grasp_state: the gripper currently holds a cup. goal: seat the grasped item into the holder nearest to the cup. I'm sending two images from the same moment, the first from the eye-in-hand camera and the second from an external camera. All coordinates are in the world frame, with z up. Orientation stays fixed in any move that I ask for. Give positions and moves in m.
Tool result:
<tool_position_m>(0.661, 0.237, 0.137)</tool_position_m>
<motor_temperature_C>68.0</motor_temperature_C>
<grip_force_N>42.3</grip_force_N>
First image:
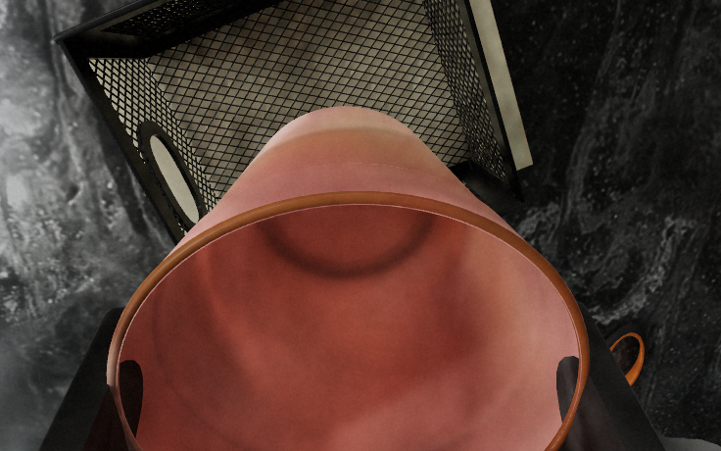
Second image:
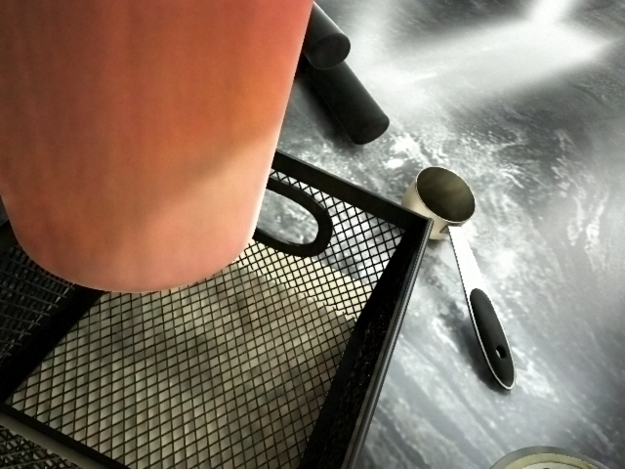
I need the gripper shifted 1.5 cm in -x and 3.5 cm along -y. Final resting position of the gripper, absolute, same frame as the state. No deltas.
(0.646, 0.202, 0.137)
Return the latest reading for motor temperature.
68.0 C
